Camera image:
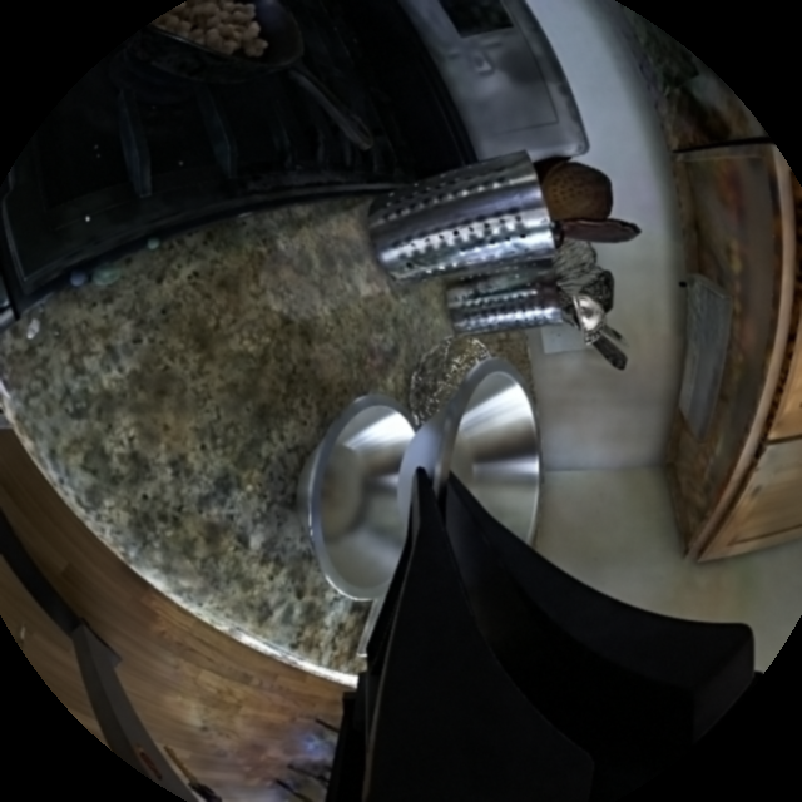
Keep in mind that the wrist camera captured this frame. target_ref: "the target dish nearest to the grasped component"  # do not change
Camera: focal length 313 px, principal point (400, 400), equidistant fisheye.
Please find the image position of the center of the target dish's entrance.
(386, 499)

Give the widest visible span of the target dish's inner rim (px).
186

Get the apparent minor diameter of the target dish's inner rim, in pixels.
104

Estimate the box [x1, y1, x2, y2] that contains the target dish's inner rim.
[321, 405, 426, 590]

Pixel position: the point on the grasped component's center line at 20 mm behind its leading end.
(463, 485)

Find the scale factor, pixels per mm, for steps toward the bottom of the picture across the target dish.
1.5

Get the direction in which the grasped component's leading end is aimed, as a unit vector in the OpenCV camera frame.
[-0.76, 0.07, 0.65]

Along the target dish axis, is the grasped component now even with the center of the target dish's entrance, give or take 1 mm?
no

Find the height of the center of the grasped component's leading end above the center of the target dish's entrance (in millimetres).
35.0

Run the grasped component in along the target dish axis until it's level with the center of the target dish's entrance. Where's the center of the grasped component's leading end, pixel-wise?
(387, 480)

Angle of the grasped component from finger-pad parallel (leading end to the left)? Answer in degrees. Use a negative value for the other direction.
+43

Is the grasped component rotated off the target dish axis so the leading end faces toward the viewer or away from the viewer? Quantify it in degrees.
11° away

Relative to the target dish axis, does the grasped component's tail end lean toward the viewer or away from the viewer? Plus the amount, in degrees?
11° toward

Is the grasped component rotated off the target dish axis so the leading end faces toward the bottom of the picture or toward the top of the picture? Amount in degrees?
4° up
